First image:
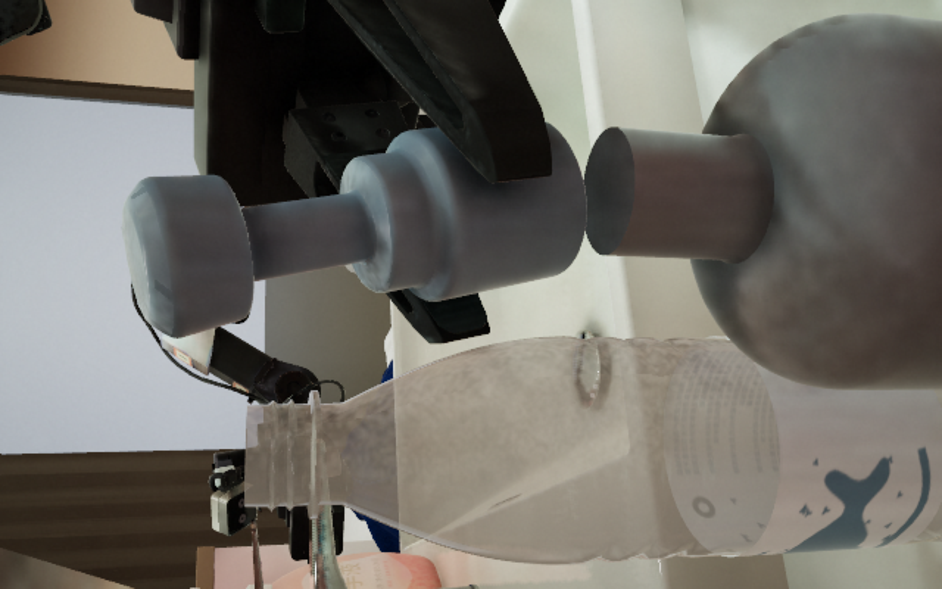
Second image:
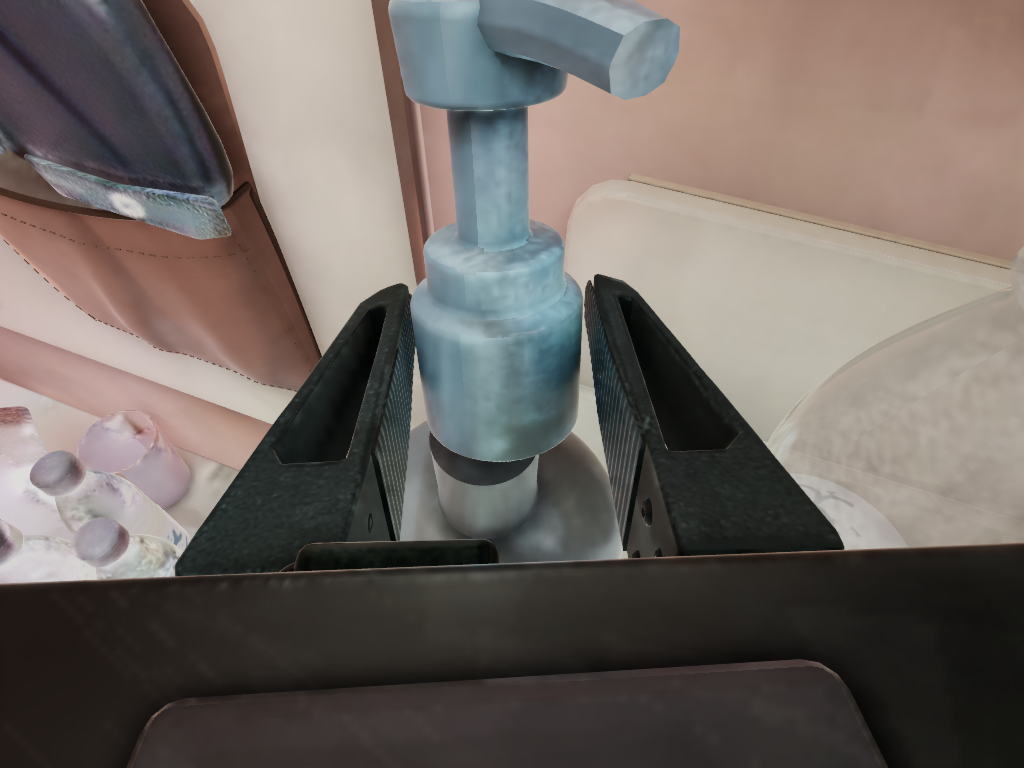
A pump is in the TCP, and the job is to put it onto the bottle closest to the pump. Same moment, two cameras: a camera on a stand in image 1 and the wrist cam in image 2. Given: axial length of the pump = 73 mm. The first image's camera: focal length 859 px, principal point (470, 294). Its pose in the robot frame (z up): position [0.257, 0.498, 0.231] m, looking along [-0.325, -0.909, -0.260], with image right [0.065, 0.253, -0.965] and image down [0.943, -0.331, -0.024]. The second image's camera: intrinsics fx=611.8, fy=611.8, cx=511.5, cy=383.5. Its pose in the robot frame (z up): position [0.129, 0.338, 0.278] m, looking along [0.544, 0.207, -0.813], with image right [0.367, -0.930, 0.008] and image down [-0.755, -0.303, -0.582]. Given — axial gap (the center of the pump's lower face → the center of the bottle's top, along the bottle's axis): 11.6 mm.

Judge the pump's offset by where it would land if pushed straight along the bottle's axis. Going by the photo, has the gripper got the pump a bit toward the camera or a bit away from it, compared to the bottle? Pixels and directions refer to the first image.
A bit away from the camera, 3.6 mm.
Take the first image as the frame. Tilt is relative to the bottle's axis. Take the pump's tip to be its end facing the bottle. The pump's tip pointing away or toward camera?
away
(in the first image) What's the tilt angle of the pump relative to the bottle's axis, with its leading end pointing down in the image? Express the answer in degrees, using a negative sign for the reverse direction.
-10
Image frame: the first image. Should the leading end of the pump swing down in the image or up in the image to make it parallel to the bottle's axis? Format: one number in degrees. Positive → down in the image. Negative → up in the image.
+10
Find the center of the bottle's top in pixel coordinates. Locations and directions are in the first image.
(606, 191)
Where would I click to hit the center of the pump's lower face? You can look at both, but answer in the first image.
(540, 198)
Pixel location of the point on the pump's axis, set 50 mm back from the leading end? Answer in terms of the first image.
(279, 239)
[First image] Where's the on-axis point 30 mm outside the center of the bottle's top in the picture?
(448, 182)
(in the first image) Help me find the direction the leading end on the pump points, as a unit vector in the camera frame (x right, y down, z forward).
[0.86, -0.18, 0.47]
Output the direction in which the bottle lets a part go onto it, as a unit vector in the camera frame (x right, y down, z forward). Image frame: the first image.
[0.97, 0.02, 0.26]
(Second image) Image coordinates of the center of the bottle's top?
(484, 435)
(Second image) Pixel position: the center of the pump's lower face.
(502, 411)
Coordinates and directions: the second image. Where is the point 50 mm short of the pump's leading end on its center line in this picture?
(489, 148)
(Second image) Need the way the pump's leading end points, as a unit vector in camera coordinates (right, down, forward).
[0.03, 0.80, 0.60]
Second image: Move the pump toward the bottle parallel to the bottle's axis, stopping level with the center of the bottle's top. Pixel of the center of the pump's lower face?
(502, 441)
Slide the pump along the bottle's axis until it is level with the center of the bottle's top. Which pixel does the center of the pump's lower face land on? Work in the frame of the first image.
(598, 201)
